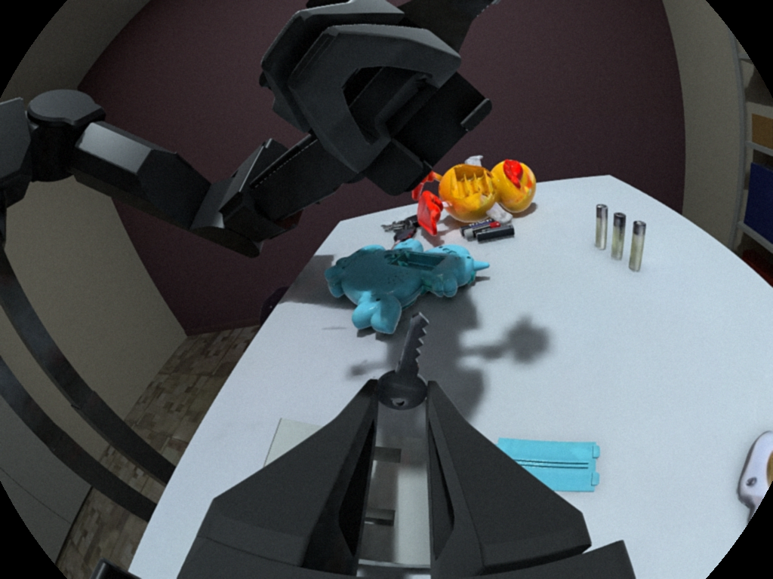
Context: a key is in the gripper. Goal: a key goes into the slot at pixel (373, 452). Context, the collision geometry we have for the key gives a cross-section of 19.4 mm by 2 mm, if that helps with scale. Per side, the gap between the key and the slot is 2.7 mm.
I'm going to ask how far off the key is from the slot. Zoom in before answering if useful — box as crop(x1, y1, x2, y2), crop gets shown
crop(230, 300, 470, 540)
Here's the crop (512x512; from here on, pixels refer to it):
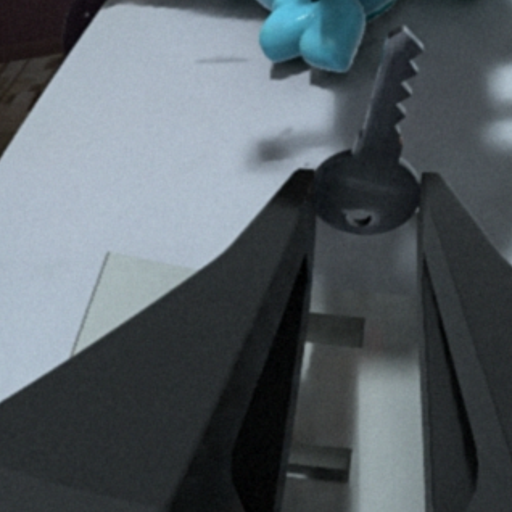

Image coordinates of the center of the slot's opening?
[305, 326]

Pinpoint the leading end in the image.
[355, 230]

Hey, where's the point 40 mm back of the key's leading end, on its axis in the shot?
[402, 41]

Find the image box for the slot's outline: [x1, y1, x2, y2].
[245, 303, 365, 348]

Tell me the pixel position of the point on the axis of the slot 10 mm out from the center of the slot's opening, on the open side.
[306, 308]

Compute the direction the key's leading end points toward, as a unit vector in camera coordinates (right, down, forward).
[-0.16, 0.91, 0.37]

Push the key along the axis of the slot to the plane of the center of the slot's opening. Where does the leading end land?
[345, 297]

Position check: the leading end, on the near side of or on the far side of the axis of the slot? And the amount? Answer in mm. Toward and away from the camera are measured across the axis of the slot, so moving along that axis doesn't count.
far side, 8.0 mm

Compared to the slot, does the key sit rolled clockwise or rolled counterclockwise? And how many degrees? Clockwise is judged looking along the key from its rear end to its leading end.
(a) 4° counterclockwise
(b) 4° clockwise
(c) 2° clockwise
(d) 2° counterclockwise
d

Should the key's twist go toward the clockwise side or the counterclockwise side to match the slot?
clockwise

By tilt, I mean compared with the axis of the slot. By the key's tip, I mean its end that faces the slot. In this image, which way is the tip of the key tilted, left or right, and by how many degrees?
Left, 6 degrees

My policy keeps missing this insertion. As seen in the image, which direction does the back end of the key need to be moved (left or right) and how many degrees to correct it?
Left, 6 degrees

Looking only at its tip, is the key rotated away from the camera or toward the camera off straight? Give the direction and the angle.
Toward the camera, 14°

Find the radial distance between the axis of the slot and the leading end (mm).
11.3 mm
